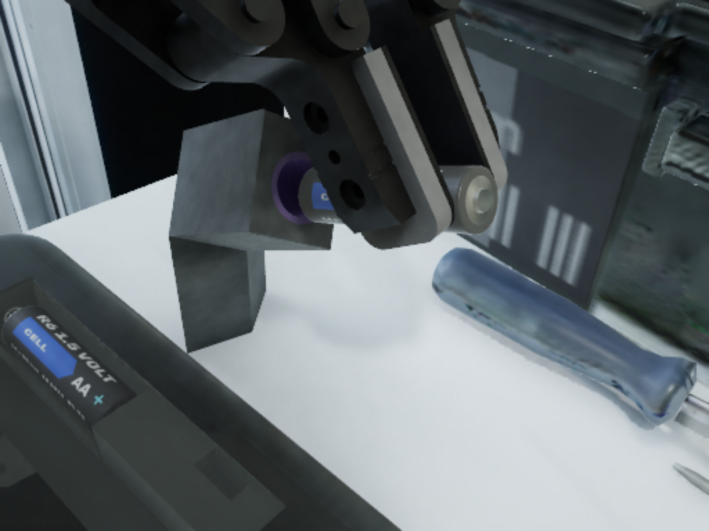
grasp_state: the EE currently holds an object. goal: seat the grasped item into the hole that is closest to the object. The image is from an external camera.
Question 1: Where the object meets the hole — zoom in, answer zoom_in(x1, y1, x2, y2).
zoom_in(200, 130, 340, 270)
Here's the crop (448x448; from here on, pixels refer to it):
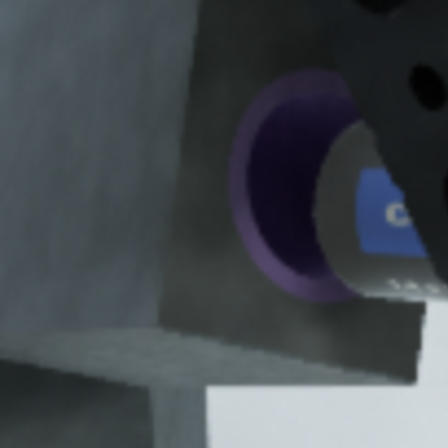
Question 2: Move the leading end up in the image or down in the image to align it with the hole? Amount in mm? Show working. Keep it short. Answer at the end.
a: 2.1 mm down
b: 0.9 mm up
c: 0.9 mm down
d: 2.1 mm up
Leading end at (375, 206), hole at (323, 185)
Gap along the axis ≈ 4.7 mm
Pushed straight in, it lands at (339, 210)
Its miss has a component of 26.2 px down in the image
Scale that way ≈ 12.68 px/mm
Offset = 26.2 / 12.68 = 2.1 mm
Answer: d
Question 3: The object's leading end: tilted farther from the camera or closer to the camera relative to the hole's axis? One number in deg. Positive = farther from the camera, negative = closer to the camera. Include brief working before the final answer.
If it were straight, the object would be seen about 39° from end-on
It's seen about 43° from end-on
Its rear end leans 43 - 39 = 4° farther from the camera, so its leading end points closer to the camera
Answer: -4
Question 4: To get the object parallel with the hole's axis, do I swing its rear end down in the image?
no
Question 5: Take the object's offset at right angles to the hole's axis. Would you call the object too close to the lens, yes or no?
No
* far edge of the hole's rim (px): (395, 178)
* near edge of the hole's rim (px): (247, 194)
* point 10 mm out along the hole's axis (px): (403, 176)
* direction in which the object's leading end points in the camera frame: [-0.71, -0.10, 0.69]
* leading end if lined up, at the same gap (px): (360, 181)
